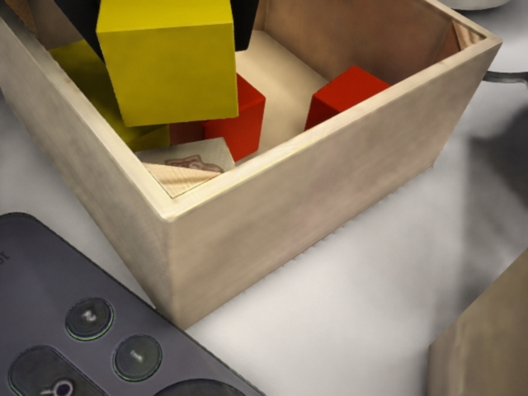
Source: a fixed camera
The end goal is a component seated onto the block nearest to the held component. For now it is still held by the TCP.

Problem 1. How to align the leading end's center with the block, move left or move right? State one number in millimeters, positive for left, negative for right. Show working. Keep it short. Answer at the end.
Leading end at [181, 88], block at [191, 175]
Gap along the axis ≈ 25.5 mm
Pushed straight on, it lands at [183, 152]
Its miss has a component of 6.7 px left
Scale that way ≈ 3.26 px/mm
Offset = 6.7 / 3.26 = 2.1 mm
=> -2.1

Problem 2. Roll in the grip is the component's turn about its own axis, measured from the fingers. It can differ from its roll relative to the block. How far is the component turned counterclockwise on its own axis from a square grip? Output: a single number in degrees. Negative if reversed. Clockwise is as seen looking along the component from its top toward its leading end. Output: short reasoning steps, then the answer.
Across its leading end, its midline runs from [127, 92] to [233, 83]
Square in the fingers, that would run from [127, 93] to [233, 82]
So it's rolled about 2° clockwise
=> -2

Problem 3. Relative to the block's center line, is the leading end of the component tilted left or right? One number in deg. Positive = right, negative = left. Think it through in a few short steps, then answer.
Leading end at [181, 88]
20 mm back along its center line: [169, 20]
If it were straight, that would be at [178, 21]
The difference has a component of 8.9 px left
At about 4.21 px/mm, that's 8.9 / 4.21 = 2.1 mm
Its top leans asin(2.1 / 20) = 6° that way, so its leading end points right
=> +6

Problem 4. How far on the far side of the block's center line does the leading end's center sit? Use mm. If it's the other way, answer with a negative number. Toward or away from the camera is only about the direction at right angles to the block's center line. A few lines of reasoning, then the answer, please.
Leading end at [181, 88], block at [191, 175]
Gap along the axis ≈ 25.5 mm
Pushed straight on, it lands at [183, 152]
Its miss has a component of 23.5 px farther from the camera
Scale that way ≈ 2.38 px/mm
Offset = 23.5 / 2.38 = 9.9 mm
=> +9.9

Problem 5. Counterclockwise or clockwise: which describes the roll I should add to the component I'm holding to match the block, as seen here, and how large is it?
Counterclockwise, 12°.
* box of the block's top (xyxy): [132, 135, 252, 224]
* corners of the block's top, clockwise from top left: [132, 150], [223, 135], [252, 202], [152, 224]
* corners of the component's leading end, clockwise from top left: [130, 61], [229, 53], [238, 118], [124, 128]
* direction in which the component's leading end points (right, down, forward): [0.00, 0.63, 0.77]
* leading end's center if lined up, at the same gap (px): [189, 112]
